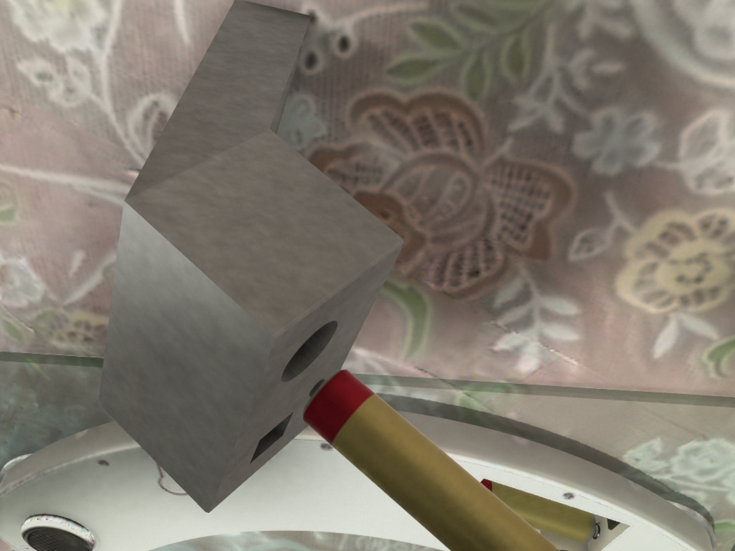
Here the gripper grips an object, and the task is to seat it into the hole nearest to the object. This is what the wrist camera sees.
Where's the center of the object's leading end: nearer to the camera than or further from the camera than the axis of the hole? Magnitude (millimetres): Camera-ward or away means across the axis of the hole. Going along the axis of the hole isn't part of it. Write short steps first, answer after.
Leading end at x=316, y=387, hole at x=309, y=351
Gap along the axis ≈ 4.7 mm
Pushed straight in, it lands at x=294, y=367
Its miss has a component of 0.6 px nearer to the camera
Scale that way ≈ 1.52 px/mm
Offset = 0.6 / 1.52 = 0.4 mm
Final answer: Nearer, 0.4 mm

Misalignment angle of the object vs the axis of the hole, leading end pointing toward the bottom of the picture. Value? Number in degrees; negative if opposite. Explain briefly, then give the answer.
Leading end at x=316, y=387
30 mm back along its center line: x=468, y=519
If it were straight, that would be at x=465, y=523
The difference has a component of 5.7 px toward the top of the picture
At about 6.93 px/mm, that's 5.7 / 6.93 = 0.8 mm
Its back end leans asin(0.8 / 30) = 2° that way, so its leading end points toward the bottom of the picture
Final answer: 2

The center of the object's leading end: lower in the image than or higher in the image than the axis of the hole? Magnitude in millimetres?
Lower, 3.4 mm
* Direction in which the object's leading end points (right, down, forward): [-0.76, -0.61, 0.24]
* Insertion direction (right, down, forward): [-0.74, -0.63, 0.25]
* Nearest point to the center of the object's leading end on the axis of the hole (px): x=331, y=371
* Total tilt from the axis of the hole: 2°
